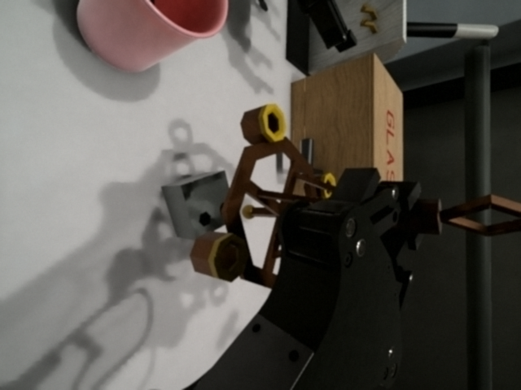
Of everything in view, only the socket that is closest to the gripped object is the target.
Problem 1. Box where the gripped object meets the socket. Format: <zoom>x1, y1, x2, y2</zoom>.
<zoom>210, 160, 310, 260</zoom>
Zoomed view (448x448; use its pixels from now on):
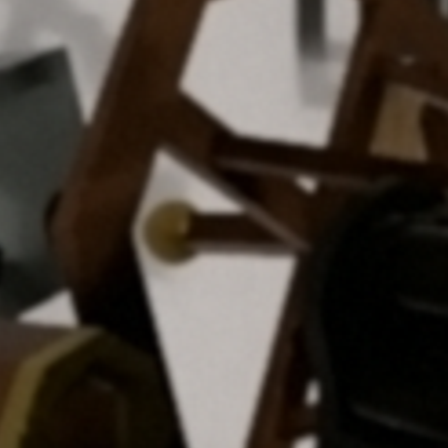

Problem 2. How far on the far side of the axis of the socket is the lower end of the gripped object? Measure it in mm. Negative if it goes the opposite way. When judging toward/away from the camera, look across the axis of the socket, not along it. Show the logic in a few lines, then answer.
Leading end at (151, 231), socket at (68, 219)
Gap along the axis ≈ 26.9 mm
Pushed straight in, it lands at (56, 226)
Its miss has a component of 12.0 px toward the camera
Scale that way ≈ 3.81 px/mm
Offset = 12.0 / 3.81 = 3.1 mm
So: -3.1

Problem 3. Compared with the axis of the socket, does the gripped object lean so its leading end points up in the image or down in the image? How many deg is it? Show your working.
Leading end at (151, 231)
30 mm back along its center line: (280, 235)
If it were straight, that would be at (279, 238)
The difference has a component of 3.8 px up in the image
At about 6.02 px/mm, that's 3.8 / 6.02 = 0.6 mm
Its rear end leans asin(0.6 / 30) = 1° that way, so its leading end points down in the image
So: 1° down
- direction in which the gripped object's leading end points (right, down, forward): [-0.76, 0.03, 0.65]
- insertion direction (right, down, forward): [-0.75, 0.01, 0.66]
